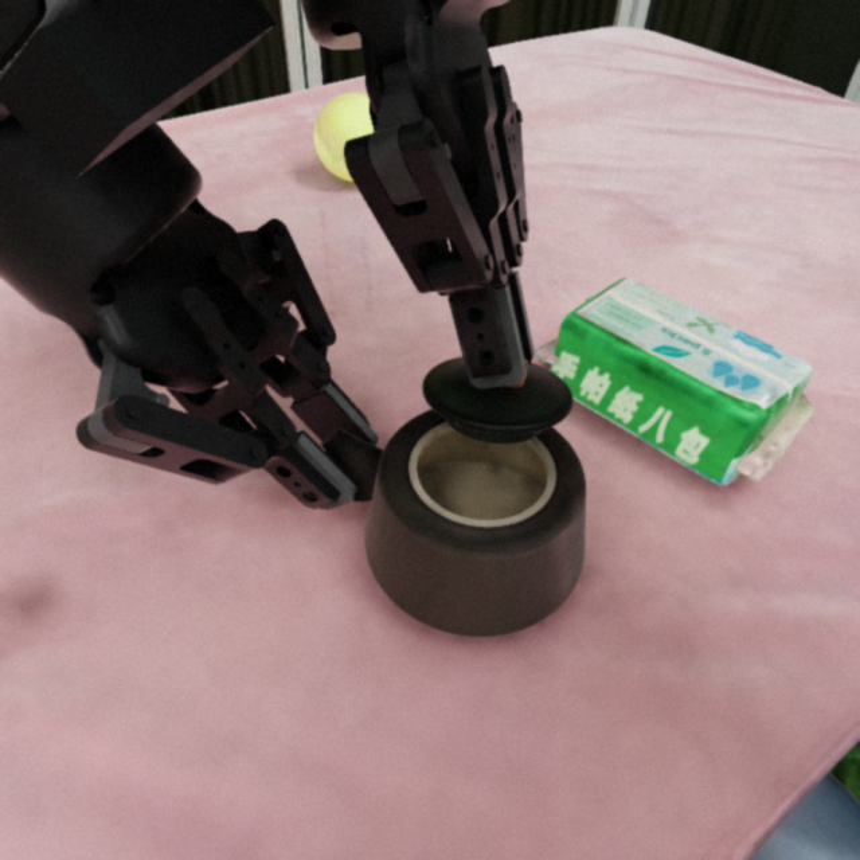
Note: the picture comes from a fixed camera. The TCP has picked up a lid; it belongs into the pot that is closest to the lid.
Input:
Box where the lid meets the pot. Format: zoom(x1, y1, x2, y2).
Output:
zoom(330, 310, 580, 560)
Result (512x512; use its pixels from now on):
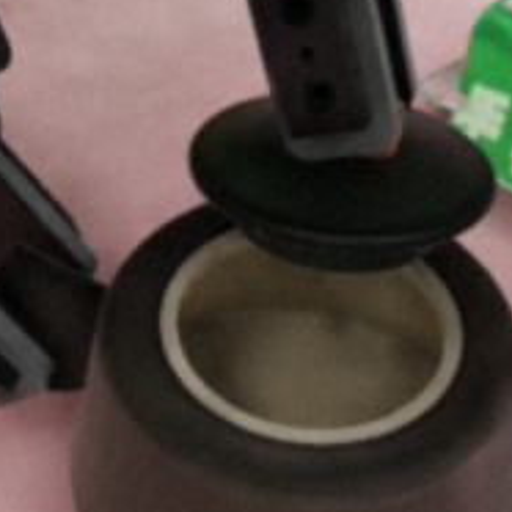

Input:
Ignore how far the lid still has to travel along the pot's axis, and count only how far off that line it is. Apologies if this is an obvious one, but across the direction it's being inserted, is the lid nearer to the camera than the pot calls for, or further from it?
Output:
further

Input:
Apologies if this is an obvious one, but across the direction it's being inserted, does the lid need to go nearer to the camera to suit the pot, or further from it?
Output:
nearer

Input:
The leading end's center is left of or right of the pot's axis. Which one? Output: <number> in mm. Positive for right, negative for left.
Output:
2

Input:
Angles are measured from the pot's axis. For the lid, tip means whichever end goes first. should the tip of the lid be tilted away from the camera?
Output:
yes

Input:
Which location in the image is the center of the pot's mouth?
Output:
[310, 321]

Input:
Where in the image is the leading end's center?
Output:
[334, 216]

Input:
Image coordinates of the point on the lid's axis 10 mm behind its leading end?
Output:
[340, 173]

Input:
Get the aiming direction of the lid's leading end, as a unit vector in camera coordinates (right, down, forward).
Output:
[-0.06, 0.84, 0.54]

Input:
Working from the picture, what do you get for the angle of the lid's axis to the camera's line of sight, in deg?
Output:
59°

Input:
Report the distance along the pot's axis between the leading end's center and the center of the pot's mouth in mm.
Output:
14 mm

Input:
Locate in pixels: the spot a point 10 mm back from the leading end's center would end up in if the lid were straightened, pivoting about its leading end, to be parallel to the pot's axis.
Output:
[339, 179]

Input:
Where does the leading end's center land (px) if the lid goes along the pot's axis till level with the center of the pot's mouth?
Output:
[329, 264]
